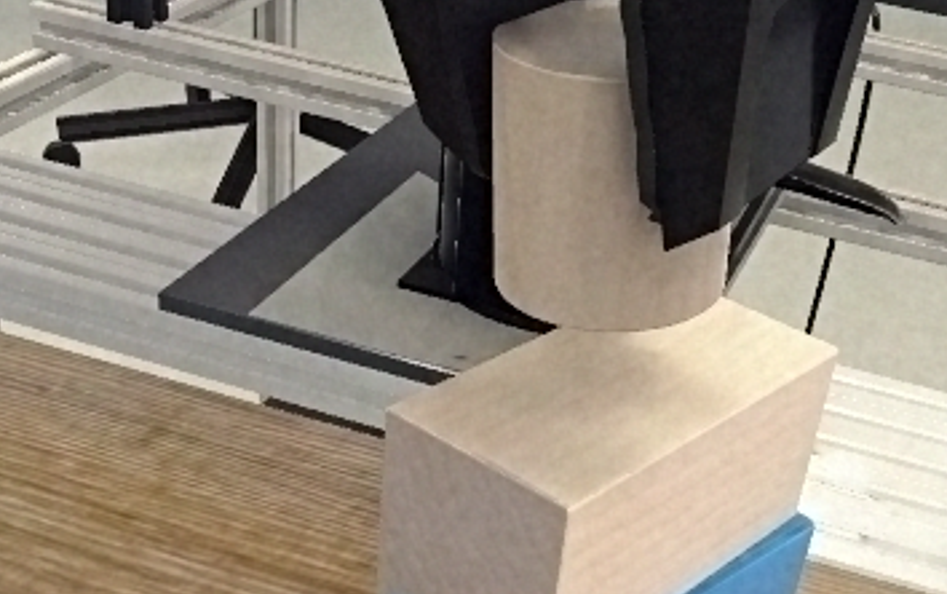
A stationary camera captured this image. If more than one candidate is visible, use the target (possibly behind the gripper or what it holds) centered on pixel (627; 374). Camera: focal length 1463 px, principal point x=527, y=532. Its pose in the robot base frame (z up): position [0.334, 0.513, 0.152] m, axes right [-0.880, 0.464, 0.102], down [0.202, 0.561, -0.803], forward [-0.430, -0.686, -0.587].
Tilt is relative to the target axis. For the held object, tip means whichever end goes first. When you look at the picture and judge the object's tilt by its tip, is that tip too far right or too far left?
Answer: The tip is too far right.
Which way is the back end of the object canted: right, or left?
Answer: It's canted left.
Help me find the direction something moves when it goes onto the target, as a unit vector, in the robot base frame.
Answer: [0.00, 0.00, -1.00]
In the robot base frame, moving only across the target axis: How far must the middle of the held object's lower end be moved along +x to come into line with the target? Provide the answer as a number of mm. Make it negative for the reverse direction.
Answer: -5.3
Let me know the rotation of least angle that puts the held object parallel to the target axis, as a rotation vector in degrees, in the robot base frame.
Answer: [-2, -5, 0]
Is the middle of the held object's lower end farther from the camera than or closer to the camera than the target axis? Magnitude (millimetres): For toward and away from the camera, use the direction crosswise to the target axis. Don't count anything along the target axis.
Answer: 3.2 mm closer
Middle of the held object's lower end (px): x=609, y=278
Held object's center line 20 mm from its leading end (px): x=616, y=121
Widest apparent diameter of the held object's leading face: 230 px
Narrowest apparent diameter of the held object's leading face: 104 px
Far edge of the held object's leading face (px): x=617, y=229
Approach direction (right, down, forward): [-0.10, 0.80, 0.59]
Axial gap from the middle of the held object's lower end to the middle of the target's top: 14.8 mm
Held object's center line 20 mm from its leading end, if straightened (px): x=632, y=122
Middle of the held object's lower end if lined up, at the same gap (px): x=644, y=272
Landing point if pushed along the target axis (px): x=593, y=381
